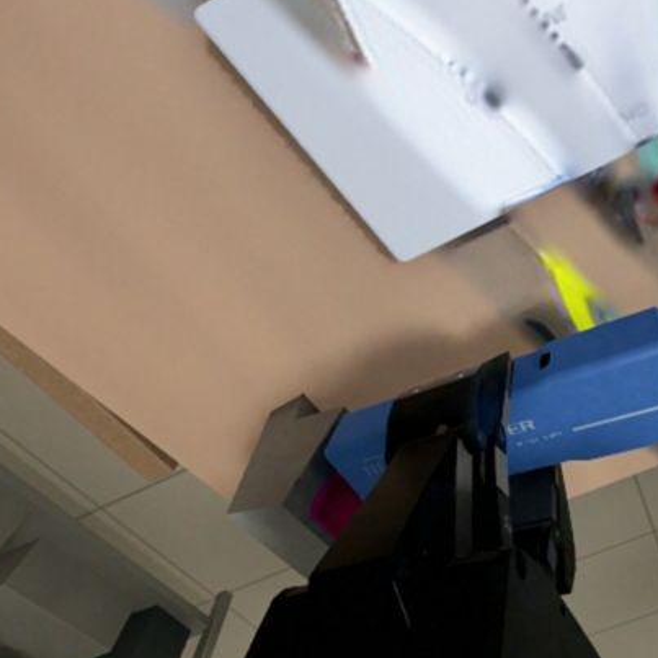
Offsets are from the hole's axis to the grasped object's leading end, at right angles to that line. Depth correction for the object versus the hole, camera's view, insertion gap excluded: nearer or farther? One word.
farther
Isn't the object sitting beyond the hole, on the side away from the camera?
No
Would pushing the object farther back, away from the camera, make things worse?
No
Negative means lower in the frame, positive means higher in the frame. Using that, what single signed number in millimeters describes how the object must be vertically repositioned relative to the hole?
-21 mm
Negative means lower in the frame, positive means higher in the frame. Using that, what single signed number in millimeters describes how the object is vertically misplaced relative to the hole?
+21 mm
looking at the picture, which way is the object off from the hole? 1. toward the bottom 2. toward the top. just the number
2
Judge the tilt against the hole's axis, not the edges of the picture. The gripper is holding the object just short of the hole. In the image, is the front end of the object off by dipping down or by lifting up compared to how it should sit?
down
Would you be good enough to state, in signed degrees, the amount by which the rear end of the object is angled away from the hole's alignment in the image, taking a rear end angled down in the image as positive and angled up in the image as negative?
-4°
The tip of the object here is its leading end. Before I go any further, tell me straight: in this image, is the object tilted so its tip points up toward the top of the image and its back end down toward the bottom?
No
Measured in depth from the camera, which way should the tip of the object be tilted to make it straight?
Away from the camera
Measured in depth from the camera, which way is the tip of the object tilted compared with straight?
Toward the camera
